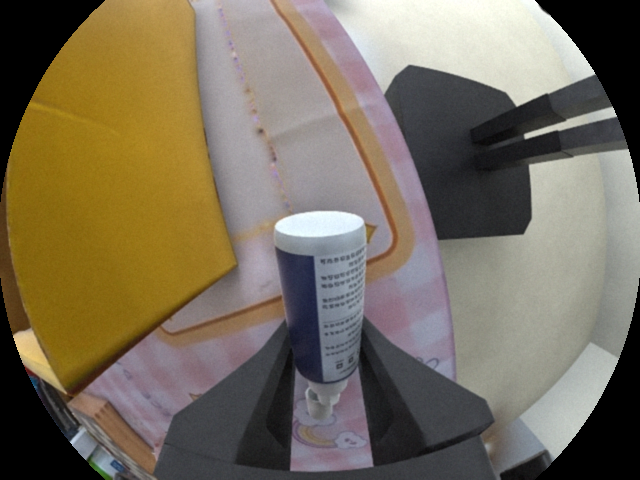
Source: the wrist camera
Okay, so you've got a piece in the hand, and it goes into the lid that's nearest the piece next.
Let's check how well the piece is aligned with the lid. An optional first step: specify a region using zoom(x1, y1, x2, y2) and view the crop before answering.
zoom(250, 340, 380, 470)
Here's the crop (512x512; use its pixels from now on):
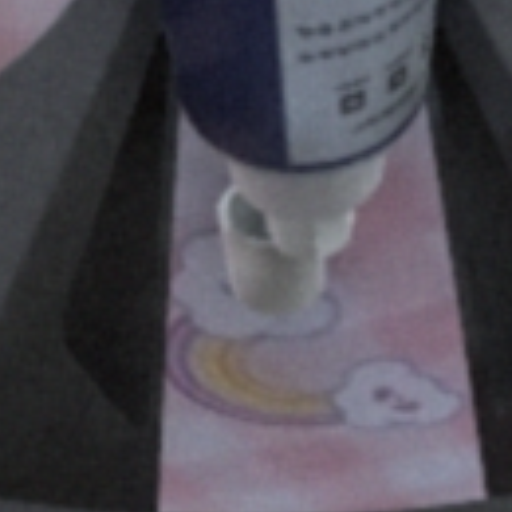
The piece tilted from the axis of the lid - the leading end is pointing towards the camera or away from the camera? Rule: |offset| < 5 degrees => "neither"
away
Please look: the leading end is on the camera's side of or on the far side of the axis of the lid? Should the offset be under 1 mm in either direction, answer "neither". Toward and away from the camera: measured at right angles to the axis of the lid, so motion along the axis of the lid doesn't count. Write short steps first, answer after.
Leading end at (310, 225), lid at (272, 208)
Gap along the axis ≈ 4.7 mm
Pushed straight in, it lands at (311, 243)
Its miss has a component of 36.9 px towards the camera
Scale that way ≈ 4.11 px/mm
Offset = 36.9 / 4.11 = 9.0 mm
So: camera's side
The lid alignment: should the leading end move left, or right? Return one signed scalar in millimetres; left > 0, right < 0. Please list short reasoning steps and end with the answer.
Leading end at (310, 225), lid at (272, 208)
Gap along the axis ≈ 4.7 mm
Pushed straight in, it lands at (311, 243)
Its miss has a component of 37.2 px right
Scale that way ≈ 6.03 px/mm
Offset = 37.2 / 6.03 = 6.2 mm
So: 6.2
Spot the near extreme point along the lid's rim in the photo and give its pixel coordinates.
(273, 239)
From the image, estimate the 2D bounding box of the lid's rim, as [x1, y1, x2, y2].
[227, 178, 317, 239]
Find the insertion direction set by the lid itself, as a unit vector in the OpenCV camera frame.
[0.05, 0.99, 0.13]
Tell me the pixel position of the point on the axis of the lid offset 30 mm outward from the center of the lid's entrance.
(262, 79)
